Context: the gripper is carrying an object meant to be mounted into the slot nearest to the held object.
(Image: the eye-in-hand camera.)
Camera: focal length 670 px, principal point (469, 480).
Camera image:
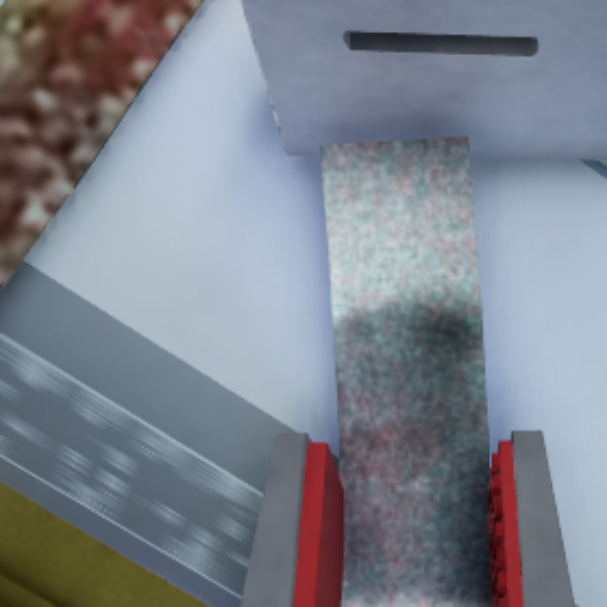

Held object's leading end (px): (394, 140)
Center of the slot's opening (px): (442, 44)
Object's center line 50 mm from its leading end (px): (407, 421)
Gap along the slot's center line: 0.3 cm
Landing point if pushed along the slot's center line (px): (393, 124)
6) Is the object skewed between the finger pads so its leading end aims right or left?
Left
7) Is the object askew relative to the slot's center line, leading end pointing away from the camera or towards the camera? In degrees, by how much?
0 deg
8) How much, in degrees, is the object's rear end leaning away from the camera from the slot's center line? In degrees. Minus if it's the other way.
0
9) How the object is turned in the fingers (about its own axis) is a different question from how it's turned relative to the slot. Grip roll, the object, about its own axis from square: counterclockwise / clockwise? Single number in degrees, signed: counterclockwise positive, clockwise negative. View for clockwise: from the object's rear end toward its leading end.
1
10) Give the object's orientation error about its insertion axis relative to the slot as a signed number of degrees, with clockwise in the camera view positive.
-6°
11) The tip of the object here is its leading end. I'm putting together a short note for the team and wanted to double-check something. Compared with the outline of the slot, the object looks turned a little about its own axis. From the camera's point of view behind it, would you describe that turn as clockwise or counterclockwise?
Counterclockwise
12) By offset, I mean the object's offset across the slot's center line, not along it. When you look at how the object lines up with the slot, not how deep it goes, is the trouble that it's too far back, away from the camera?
Yes
